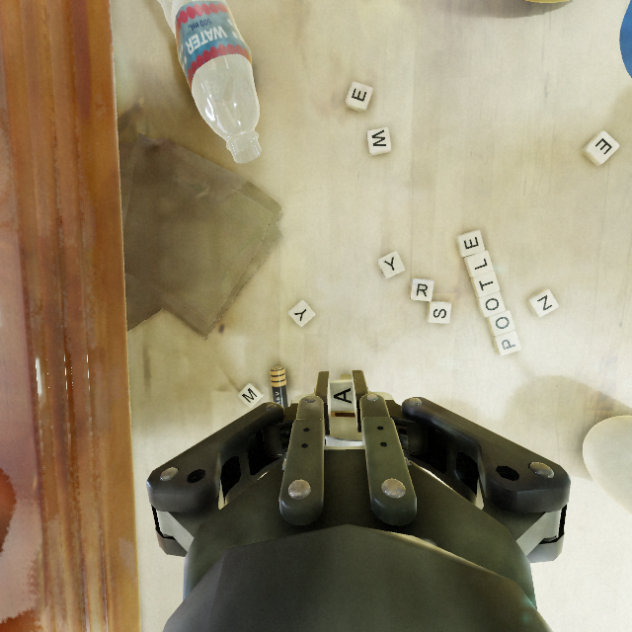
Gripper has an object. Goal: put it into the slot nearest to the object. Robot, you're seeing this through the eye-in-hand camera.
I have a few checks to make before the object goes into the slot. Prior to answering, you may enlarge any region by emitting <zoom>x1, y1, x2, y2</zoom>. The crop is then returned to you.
<zoom>280, 360, 380, 460</zoom>
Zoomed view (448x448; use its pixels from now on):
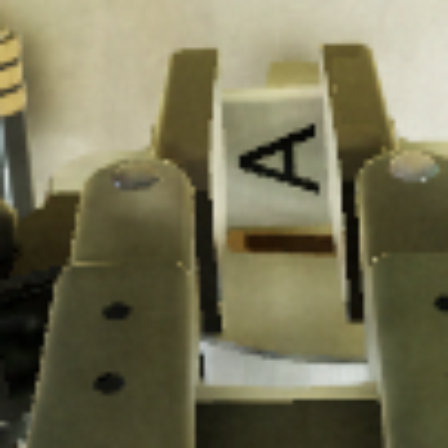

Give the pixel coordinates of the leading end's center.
[278, 221]

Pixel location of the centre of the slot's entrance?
[314, 244]

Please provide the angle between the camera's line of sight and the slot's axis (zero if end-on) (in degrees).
65

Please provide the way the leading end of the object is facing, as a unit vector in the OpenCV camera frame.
[0.06, 0.99, 0.10]

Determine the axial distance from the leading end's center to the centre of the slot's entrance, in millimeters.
3.4

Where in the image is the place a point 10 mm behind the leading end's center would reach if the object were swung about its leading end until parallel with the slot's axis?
[278, 153]

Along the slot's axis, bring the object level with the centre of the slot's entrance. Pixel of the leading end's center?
[278, 244]

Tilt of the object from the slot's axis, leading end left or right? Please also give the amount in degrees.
3 deg right

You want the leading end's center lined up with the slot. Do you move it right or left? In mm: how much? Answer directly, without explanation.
5.2 mm right

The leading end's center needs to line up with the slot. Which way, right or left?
Right
